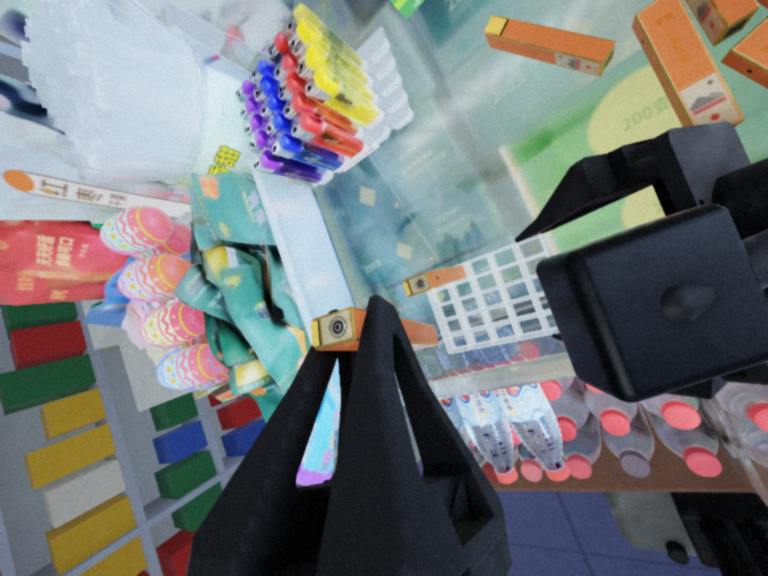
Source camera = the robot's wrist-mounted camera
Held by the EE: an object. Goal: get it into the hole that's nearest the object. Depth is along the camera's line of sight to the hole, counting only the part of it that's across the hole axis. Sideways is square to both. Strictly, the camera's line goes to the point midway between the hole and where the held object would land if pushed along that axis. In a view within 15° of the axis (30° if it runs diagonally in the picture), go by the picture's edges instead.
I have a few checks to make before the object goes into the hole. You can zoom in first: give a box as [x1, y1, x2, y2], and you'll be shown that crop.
[400, 270, 510, 380]
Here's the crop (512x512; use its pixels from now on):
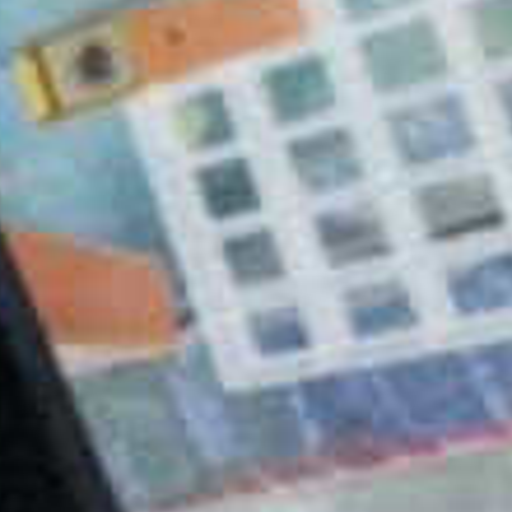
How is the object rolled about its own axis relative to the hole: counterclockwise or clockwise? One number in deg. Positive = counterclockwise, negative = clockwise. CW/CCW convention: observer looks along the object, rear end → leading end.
-1
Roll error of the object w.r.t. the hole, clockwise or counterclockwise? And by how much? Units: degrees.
clockwise, 1°
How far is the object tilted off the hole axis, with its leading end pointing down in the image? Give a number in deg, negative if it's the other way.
13
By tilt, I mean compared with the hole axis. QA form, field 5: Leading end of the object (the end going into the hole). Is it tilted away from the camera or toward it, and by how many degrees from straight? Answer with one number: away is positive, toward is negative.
13°
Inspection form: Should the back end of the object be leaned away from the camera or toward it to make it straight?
The back end should be leaned 13° away from the camera.
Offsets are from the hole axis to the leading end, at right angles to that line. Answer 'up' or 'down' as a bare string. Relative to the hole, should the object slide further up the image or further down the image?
up
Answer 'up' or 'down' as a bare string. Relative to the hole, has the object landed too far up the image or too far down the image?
down
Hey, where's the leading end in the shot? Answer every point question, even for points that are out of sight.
(107, 318)
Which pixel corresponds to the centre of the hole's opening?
(307, 173)
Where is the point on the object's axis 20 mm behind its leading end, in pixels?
(40, 311)
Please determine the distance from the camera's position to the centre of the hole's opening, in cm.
24.3 cm
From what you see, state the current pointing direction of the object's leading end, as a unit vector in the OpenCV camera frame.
[0.49, 0.19, 0.85]
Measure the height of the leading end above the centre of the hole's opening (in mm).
83 mm
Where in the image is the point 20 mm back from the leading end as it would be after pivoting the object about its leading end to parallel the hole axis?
(29, 367)
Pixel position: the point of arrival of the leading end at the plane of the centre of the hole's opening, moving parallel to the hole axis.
(313, 189)
